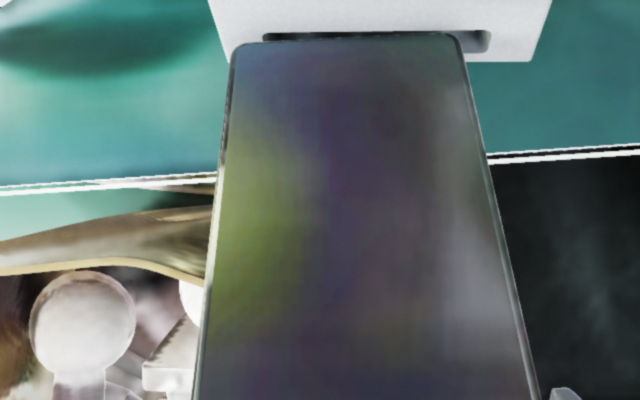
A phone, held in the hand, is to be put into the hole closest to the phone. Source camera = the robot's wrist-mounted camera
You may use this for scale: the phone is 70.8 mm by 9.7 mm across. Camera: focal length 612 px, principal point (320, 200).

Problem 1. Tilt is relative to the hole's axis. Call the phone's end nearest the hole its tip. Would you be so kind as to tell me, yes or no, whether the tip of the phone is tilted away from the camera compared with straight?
Yes
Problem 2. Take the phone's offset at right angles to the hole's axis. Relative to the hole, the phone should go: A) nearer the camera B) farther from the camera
B
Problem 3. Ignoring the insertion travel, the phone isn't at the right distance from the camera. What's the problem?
It's too close to the camera.
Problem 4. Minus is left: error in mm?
-9.5 mm
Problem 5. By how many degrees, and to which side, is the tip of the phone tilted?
4.0° to the left
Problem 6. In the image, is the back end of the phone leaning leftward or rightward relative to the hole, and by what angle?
Rightward, 4.0°
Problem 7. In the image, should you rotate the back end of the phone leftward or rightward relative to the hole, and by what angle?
Leftward, 4.0°
